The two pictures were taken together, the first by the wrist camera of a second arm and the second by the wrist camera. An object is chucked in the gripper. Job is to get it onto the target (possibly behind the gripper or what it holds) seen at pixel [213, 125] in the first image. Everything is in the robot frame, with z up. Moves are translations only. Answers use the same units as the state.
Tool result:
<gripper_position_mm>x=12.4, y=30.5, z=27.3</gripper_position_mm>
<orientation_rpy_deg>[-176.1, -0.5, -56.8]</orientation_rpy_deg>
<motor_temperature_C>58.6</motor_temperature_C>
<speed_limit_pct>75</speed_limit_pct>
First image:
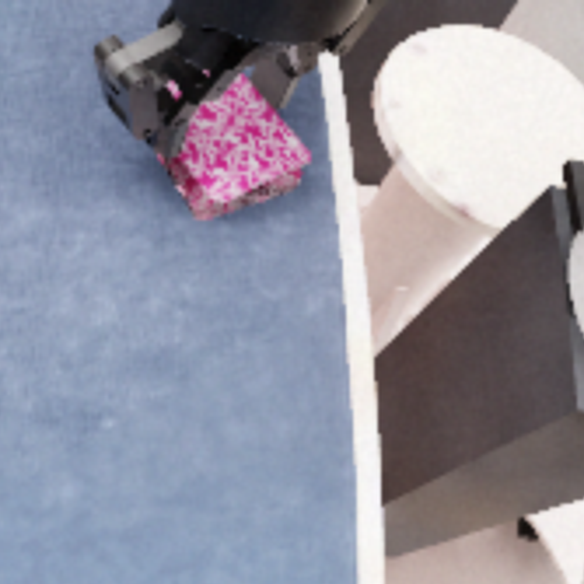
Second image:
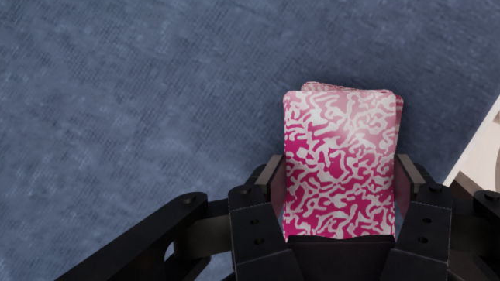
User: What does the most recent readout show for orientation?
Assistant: [-176.1, -0.5, -56.8]
